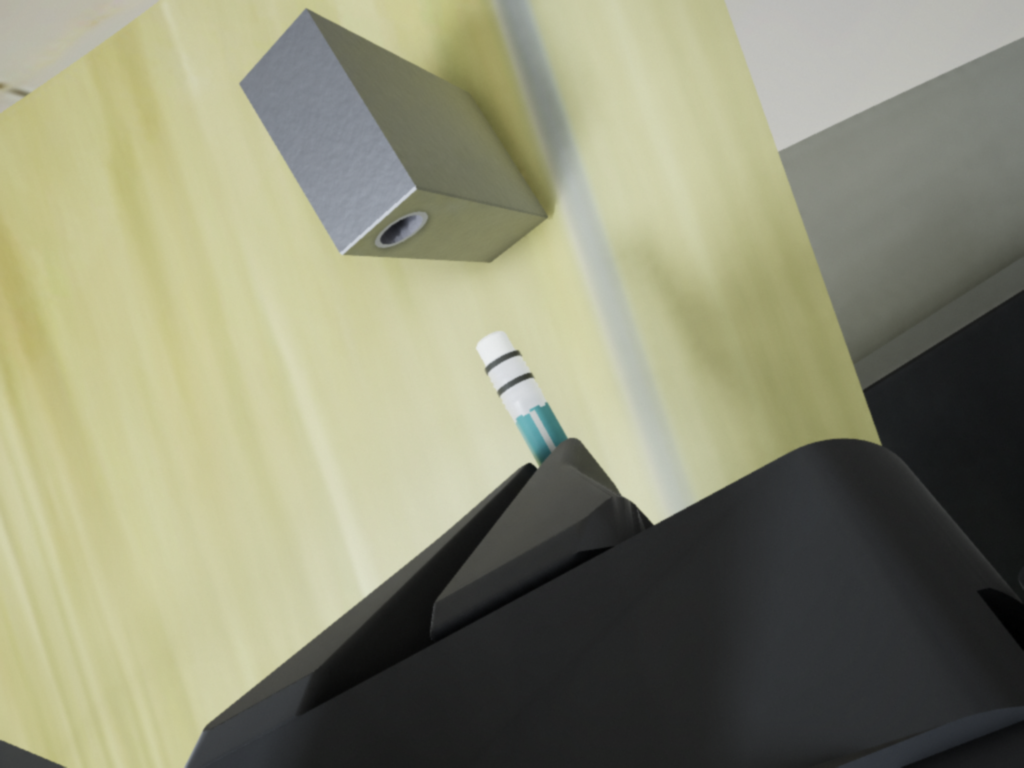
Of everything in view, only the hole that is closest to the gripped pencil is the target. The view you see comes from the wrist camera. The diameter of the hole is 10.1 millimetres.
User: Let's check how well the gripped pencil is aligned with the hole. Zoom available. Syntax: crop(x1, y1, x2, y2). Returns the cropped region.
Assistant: crop(270, 110, 710, 550)
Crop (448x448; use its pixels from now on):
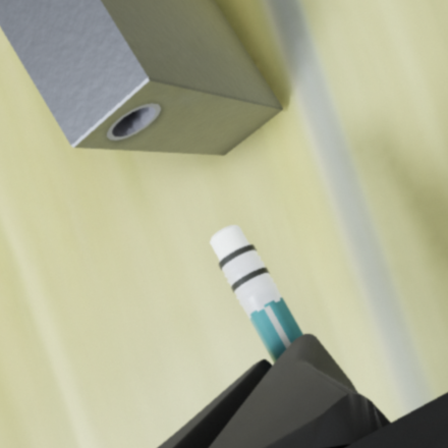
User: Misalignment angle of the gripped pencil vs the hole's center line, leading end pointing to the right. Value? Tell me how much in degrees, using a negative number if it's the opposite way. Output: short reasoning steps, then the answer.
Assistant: Leading end at (223,232)
20 mm back along its center line: (273,321)
If it were straight, that would be at (276,319)
The difference has a component of 4.0 px to the left
At about 5.22 px/mm, that's 4.0 / 5.22 = 0.8 mm
Its back end leans asin(0.8 / 20) = 2° that way, so its leading end points to the right
So: 2
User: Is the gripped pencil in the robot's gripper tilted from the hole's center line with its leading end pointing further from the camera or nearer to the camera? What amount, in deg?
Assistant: 4 degrees further
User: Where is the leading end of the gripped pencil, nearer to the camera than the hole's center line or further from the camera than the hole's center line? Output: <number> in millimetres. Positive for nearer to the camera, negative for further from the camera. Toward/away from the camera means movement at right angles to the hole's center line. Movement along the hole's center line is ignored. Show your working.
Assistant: Leading end at (223,232), hole at (134,122)
Gap along the axis ≈ 29.9 mm
Pushed straight in, it lands at (146,106)
Its miss has a component of 6.9 px nearer to the camera
Scale that way ≈ 1.83 px/mm
Offset = 6.9 / 1.83 = 3.8 mm
So: 3.8
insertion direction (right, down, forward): [-0.52, -0.85, 0.11]
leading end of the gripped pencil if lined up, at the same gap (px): (208,245)
